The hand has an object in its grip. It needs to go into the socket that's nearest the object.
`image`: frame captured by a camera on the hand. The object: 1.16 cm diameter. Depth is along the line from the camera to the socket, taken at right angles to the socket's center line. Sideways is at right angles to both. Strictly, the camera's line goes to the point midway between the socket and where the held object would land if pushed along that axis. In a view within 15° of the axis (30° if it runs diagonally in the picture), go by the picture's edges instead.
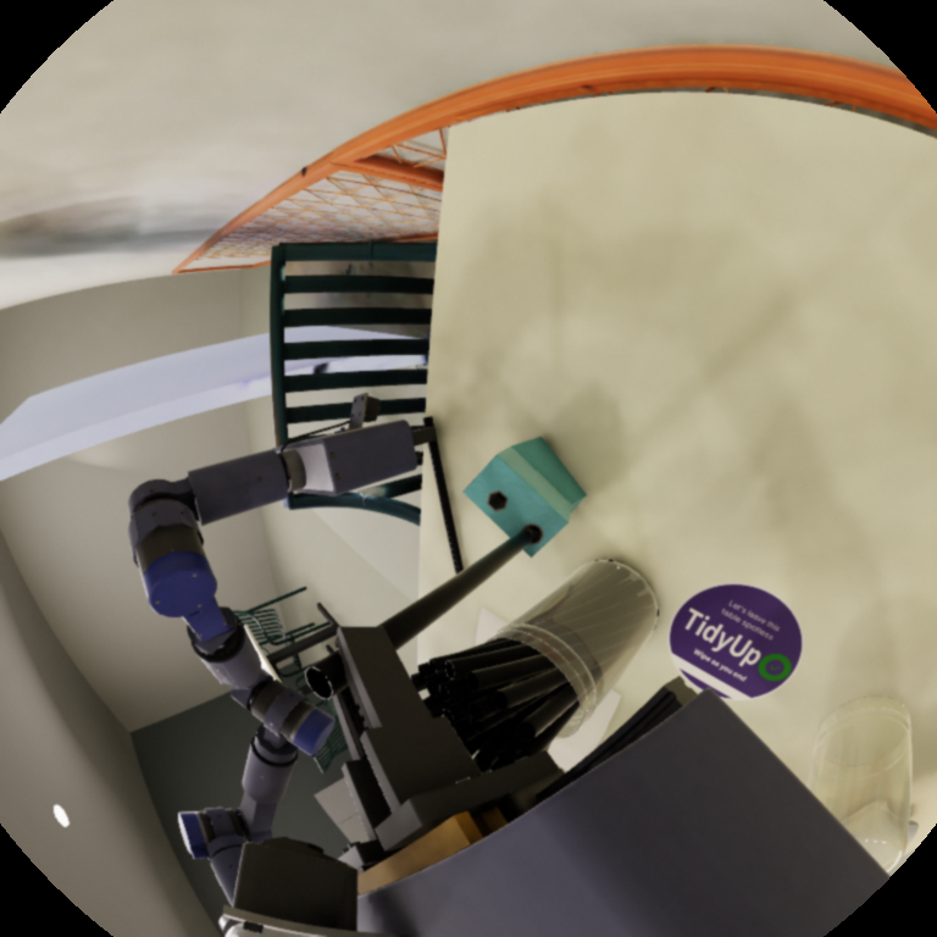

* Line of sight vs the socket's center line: 20°
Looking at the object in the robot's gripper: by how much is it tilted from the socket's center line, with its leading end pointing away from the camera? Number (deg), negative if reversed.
1
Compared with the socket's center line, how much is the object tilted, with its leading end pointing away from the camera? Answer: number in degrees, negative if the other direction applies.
1
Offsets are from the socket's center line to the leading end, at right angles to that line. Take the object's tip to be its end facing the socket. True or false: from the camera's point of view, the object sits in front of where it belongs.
False
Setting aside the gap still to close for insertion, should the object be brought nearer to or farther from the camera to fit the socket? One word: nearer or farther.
nearer
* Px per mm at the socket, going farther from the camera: 1.3
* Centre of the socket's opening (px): (532, 534)
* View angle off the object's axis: 22°
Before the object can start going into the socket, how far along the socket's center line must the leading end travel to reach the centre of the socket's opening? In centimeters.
Can't tell exactly at this size: probably 0.00 to 1.10 cm. A closer look would settle it.
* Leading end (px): (524, 537)
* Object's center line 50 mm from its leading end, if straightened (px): (511, 564)
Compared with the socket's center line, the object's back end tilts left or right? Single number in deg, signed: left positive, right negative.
10
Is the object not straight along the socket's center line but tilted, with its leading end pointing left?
No
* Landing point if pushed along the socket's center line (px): (525, 536)
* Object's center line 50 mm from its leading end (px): (499, 557)
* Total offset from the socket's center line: 0.53 cm
